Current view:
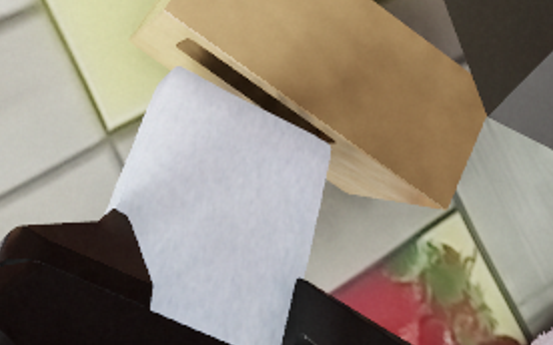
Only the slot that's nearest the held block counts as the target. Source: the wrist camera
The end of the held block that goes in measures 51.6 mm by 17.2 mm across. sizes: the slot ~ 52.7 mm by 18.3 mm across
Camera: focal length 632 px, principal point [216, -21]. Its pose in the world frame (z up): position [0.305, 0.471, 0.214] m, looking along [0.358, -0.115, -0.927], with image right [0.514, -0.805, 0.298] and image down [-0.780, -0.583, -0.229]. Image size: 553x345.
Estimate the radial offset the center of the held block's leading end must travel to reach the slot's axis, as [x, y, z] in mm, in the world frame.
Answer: [0.0, 0.4, -0.6]
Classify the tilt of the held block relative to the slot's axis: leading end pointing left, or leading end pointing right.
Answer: Left
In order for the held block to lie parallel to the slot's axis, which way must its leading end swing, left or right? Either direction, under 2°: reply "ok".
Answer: Right
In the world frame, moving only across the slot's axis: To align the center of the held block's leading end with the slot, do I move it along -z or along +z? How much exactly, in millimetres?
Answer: -z, 1 mm
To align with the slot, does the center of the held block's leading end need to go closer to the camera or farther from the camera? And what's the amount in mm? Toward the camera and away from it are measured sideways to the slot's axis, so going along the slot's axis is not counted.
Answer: Unclear from this view: somewhere between 3 mm closer and 8 mm farther. I'd look again from closer, or from another side.
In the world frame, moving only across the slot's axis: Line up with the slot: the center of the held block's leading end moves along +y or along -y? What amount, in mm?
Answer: 0 mm
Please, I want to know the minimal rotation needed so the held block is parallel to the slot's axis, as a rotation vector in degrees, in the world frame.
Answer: [0, -16, -8]
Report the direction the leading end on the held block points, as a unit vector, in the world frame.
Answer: [0.95, 0.13, -0.28]
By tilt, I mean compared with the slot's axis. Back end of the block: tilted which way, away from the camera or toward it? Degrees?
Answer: Toward the camera, 14°
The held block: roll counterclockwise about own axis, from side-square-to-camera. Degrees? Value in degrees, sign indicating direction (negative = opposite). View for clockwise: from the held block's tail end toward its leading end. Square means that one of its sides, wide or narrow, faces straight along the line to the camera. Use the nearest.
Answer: -20
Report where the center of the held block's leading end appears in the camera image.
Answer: [245, 111]
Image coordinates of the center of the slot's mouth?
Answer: [254, 93]
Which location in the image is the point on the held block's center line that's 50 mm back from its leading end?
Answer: [188, 294]
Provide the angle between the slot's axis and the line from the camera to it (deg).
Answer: 76°
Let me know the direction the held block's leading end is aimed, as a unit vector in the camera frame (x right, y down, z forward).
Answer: [0.30, -0.75, 0.58]
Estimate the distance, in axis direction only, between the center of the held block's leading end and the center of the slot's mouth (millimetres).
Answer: 6 mm
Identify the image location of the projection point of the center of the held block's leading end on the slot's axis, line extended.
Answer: [243, 111]
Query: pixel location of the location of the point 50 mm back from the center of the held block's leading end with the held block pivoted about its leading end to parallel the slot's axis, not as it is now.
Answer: [149, 277]
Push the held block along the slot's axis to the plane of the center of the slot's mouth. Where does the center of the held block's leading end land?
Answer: [256, 93]
